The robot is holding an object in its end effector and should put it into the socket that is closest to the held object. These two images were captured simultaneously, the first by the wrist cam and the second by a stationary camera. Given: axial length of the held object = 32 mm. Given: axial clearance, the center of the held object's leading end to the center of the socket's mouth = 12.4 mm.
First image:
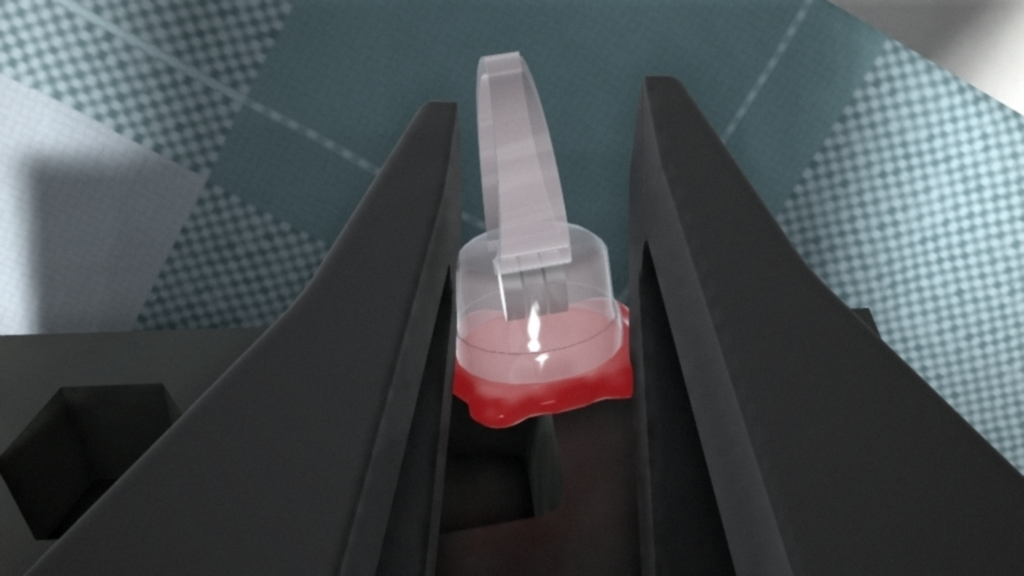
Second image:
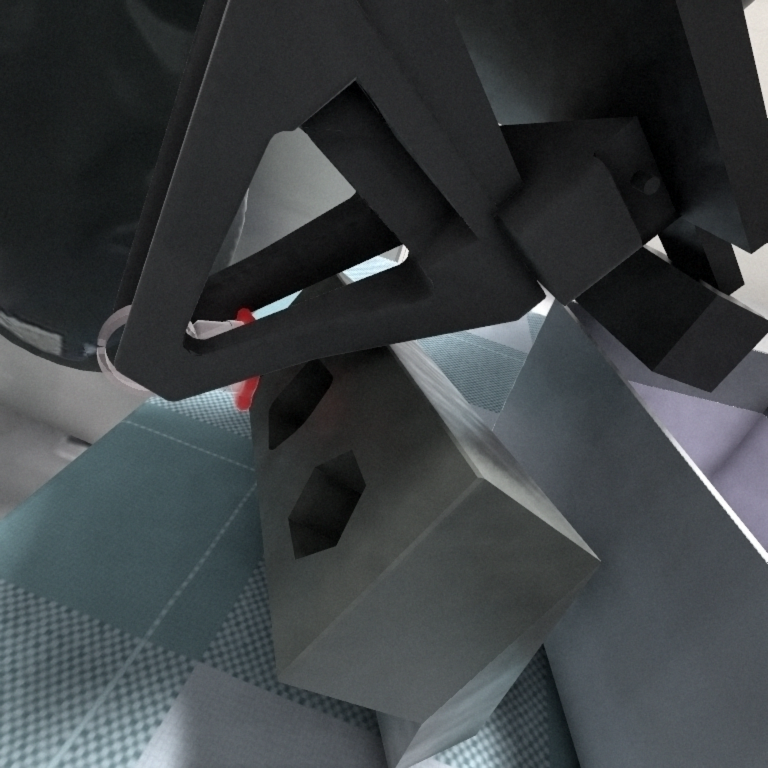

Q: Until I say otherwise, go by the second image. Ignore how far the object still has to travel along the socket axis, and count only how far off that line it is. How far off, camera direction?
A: 7.4 mm too far from the camera.
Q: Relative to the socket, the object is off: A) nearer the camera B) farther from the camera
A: B
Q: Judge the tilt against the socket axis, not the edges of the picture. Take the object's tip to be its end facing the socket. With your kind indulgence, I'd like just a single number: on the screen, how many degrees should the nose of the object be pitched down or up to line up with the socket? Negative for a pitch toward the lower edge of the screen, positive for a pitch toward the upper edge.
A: -29°
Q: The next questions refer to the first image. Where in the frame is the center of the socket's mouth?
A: (459, 440)
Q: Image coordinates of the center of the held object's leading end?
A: (545, 371)
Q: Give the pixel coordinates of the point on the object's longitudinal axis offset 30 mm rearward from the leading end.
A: (508, 78)
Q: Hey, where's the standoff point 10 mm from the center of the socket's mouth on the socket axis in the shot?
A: (465, 386)
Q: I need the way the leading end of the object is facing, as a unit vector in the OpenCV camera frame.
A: [0.12, 0.91, 0.40]
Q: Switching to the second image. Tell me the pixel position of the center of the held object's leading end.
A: (252, 357)
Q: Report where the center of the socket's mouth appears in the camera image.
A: (296, 400)
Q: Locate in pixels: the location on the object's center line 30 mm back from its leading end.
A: (108, 346)
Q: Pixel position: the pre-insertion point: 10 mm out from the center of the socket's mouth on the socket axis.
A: (262, 378)
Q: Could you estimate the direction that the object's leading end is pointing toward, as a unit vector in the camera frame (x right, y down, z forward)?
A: [0.87, 0.05, 0.49]
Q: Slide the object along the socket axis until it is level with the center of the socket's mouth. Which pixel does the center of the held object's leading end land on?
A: (293, 384)
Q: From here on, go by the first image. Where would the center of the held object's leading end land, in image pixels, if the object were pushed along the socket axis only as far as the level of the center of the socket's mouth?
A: (531, 438)
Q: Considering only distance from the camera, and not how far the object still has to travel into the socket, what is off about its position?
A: It is too far from the camera
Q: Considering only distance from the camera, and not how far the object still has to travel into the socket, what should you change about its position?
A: Move it closer to the camera
